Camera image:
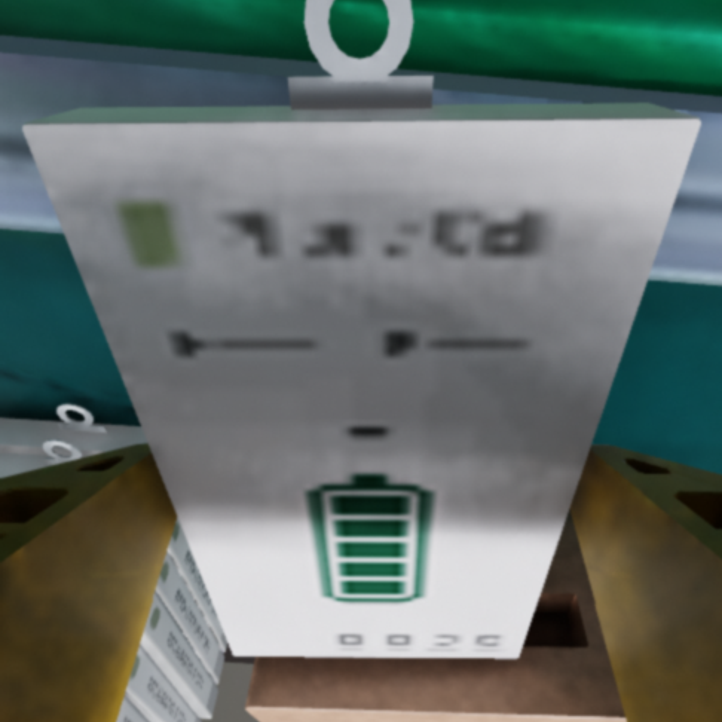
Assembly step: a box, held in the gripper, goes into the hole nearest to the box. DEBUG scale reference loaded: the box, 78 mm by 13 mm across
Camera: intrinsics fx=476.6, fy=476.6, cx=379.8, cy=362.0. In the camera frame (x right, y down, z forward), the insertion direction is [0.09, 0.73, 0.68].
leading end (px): [375, 633]
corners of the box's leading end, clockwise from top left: [244, 609], [509, 611], [519, 659], [232, 657]
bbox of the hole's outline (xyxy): [309, 591, 589, 647]
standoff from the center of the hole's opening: 5.6 mm
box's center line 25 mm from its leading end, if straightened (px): [366, 598]
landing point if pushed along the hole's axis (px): [377, 640]
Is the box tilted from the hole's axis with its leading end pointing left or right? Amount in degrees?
5° left
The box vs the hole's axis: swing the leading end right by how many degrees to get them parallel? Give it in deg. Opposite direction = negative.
+5
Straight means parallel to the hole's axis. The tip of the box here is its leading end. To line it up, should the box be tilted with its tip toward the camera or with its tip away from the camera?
Tilt it 7° with its tip away from the camera.
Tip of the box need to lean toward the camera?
No
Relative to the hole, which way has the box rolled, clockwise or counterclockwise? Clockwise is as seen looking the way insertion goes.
counterclockwise
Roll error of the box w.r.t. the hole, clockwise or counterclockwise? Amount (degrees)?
2° counterclockwise
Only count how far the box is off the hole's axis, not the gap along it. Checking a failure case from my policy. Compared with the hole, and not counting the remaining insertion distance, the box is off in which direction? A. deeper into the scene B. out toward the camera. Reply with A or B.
B
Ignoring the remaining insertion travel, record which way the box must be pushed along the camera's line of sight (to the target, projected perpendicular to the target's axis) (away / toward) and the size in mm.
Away, 3.7 mm
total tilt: 9°
